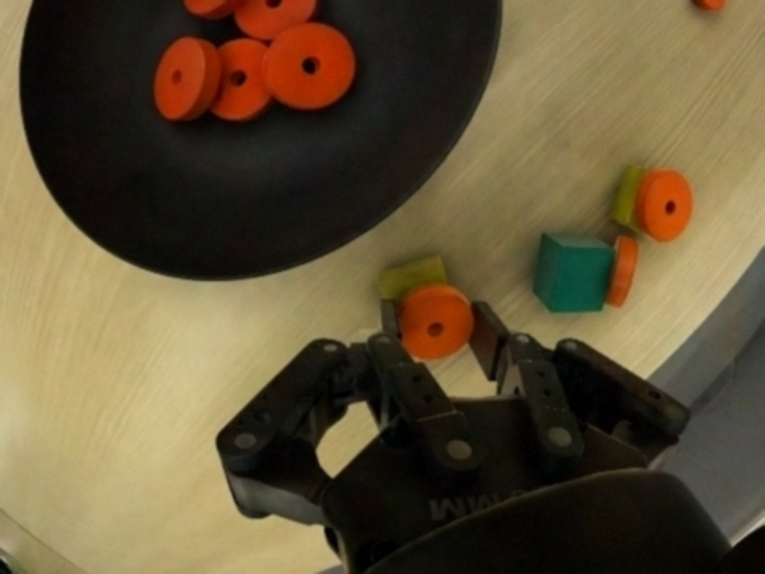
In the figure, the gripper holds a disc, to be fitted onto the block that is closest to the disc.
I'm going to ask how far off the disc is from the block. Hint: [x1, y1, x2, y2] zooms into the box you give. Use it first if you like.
[340, 260, 510, 430]
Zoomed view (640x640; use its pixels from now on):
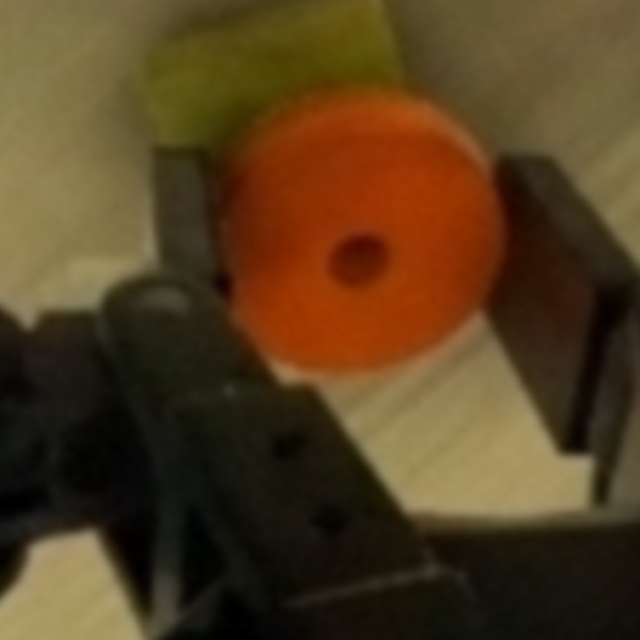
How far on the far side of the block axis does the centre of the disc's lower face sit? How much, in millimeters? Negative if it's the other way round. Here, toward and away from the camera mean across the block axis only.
8.4
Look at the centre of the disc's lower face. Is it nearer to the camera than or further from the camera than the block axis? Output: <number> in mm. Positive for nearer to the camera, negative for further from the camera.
-8.4
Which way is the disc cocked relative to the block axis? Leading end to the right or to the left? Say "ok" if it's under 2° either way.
ok
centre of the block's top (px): x=296, y=151
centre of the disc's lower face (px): x=345, y=214
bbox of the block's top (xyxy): [135, 5, 445, 286]
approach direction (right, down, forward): [-0.02, -0.40, 0.92]
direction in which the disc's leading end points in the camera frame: [-0.04, -0.47, 0.88]
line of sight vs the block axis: 27°
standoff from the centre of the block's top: 3.8 mm
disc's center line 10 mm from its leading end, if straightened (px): x=357, y=253
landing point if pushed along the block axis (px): x=341, y=200
